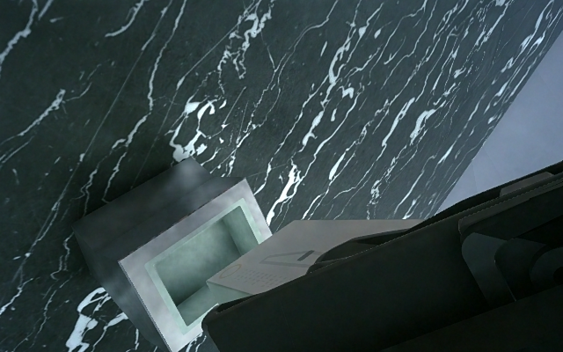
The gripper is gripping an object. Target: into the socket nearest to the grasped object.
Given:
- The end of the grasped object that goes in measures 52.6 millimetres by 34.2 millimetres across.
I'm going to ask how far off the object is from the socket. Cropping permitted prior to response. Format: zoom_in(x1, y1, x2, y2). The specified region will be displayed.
zoom_in(90, 42, 400, 352)
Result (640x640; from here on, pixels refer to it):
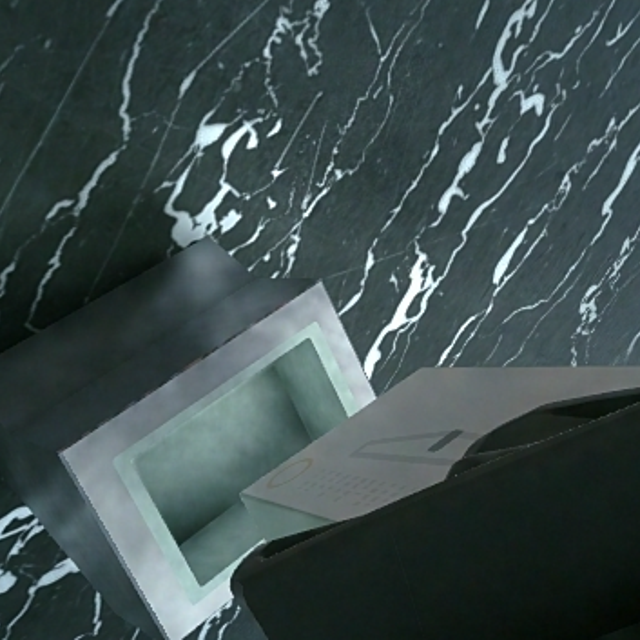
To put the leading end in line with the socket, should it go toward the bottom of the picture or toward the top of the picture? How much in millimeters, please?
1 mm up
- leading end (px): (369, 491)
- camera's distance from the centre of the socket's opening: 28.6 cm
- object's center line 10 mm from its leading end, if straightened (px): (394, 498)
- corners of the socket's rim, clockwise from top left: (129, 460), (309, 336), (368, 456), (200, 588)
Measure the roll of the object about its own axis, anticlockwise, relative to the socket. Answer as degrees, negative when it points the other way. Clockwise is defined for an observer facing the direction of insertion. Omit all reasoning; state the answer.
0
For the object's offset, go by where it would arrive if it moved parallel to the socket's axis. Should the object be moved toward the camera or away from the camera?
toward the camera
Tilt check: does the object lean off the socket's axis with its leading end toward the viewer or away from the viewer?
away
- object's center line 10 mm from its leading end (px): (388, 495)
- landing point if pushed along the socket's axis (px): (291, 469)
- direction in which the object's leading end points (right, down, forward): [-0.44, 0.07, 0.90]
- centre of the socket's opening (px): (256, 458)
